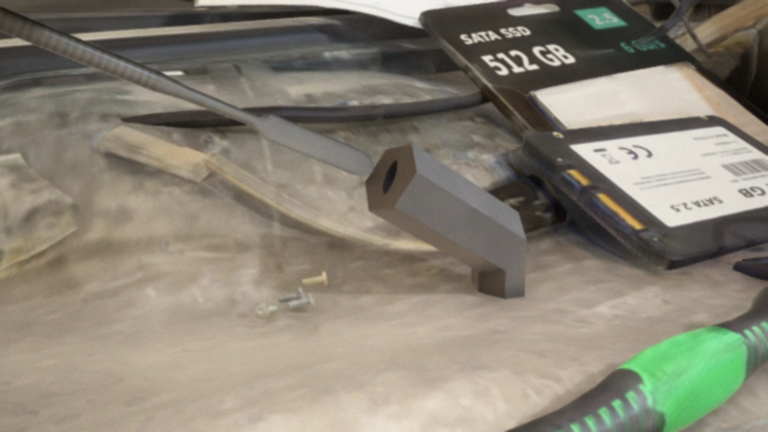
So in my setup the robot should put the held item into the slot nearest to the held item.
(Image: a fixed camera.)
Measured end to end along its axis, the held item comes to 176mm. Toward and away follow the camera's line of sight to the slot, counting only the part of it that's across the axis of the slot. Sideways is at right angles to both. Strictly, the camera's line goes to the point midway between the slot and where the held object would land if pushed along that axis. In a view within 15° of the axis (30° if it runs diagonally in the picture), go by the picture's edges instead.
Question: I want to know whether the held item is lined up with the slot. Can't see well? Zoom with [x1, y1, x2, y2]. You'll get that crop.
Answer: [250, 40, 420, 210]
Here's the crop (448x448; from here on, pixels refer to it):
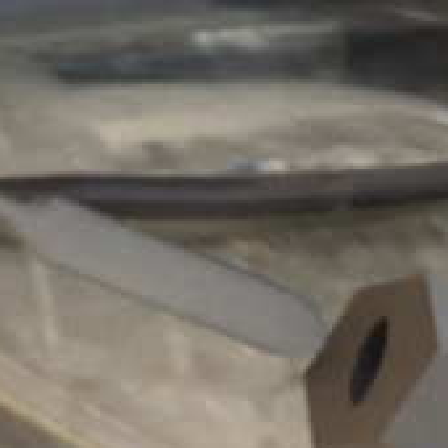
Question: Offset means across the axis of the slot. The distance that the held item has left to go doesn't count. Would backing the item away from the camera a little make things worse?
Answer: Yes
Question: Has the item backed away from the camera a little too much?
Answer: Yes
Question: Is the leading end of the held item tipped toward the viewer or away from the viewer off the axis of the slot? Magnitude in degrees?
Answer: 1° toward
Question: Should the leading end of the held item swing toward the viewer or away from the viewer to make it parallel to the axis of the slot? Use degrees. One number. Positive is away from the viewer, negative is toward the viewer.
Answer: 1
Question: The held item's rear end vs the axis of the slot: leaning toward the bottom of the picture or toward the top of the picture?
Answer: down
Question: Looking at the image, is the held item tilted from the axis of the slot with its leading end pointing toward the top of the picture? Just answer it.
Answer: yes
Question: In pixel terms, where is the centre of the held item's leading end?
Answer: (324, 338)
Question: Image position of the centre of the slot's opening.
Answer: (369, 361)
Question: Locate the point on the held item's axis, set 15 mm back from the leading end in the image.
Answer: (185, 282)
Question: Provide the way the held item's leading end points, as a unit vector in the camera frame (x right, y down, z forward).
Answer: [0.79, 0.29, 0.54]
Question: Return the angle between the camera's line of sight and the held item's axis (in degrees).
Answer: 59
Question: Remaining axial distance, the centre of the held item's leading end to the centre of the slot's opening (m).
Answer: 0.0022 m
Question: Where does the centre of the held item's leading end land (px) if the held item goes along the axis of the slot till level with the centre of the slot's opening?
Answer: (342, 349)
